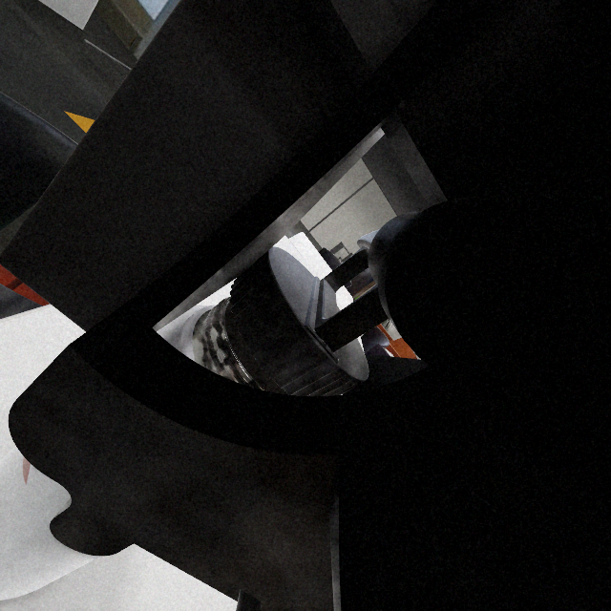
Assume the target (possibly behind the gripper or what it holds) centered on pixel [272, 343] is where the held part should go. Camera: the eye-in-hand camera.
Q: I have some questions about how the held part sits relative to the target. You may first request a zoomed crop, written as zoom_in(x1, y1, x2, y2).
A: zoom_in(150, 240, 370, 460)
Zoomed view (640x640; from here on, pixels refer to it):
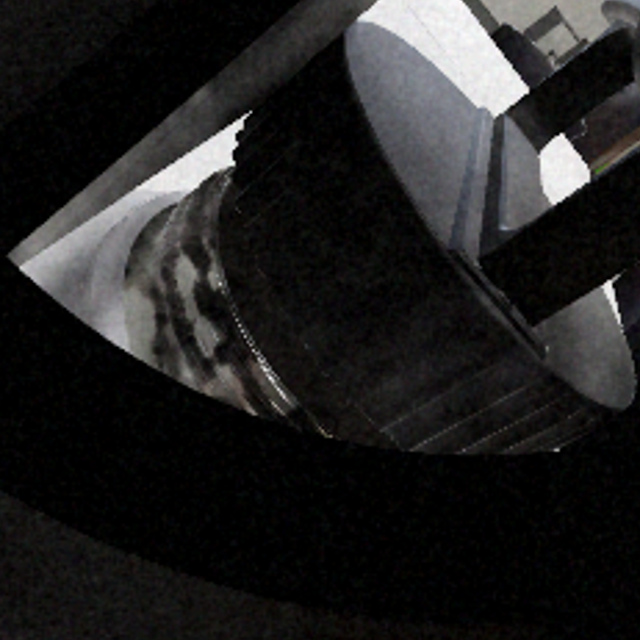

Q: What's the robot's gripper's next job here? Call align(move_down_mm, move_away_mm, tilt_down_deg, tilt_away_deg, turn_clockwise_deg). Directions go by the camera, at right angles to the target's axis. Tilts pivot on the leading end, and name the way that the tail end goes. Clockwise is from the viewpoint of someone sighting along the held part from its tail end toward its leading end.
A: align(-0.4, -2.6, 0, -1, 0)

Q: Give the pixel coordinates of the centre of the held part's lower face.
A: (396, 276)

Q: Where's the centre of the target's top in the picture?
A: (357, 301)

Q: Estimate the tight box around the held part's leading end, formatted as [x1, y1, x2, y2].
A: [228, 106, 526, 482]

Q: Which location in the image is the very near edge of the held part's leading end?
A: (299, 346)

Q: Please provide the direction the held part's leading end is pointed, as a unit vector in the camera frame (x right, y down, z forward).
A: [-0.77, 0.57, 0.28]

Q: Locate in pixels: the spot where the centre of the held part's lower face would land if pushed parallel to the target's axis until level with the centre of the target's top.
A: (364, 298)
